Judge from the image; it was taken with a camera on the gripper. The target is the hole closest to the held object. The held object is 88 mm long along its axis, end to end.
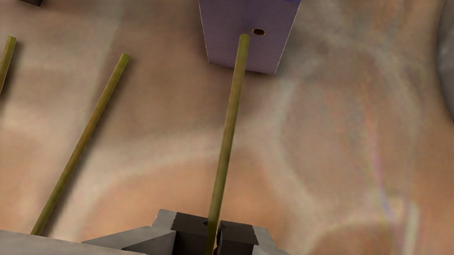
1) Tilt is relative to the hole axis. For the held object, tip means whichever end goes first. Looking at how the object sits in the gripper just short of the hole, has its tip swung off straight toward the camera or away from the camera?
Its tip has swung 5.2° away from the camera.
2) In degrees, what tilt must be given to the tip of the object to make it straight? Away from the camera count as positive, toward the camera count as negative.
-5.2°
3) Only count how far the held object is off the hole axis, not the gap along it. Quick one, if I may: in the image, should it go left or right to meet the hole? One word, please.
right
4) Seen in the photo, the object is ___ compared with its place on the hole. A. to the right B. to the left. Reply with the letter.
B
